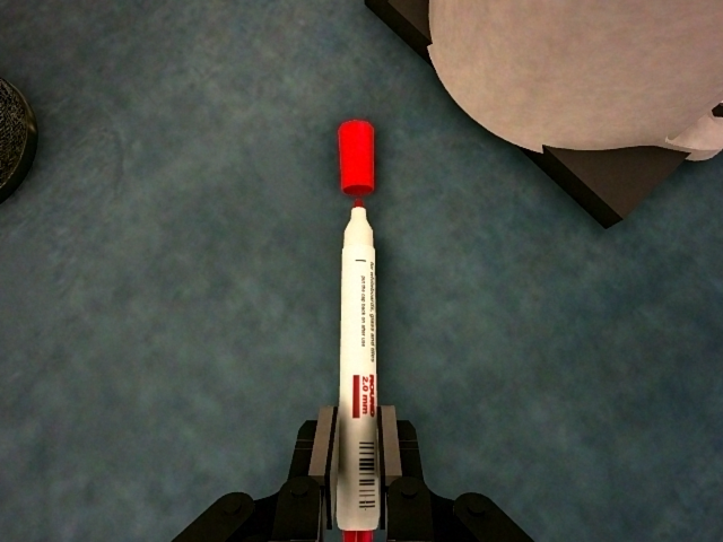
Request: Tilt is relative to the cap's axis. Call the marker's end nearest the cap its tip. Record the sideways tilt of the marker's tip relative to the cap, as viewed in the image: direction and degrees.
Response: Right, 2°
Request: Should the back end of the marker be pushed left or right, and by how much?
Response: Right, 2°
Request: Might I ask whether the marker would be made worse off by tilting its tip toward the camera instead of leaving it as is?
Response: No
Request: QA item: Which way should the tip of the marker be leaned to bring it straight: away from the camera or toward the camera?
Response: The tip should be leaned 11° toward the camera.
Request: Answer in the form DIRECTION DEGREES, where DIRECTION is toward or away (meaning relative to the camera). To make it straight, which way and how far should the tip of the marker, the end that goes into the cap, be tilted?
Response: toward 11
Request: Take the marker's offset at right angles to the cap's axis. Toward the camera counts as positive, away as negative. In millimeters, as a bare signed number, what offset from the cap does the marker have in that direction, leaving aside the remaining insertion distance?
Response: 5.4
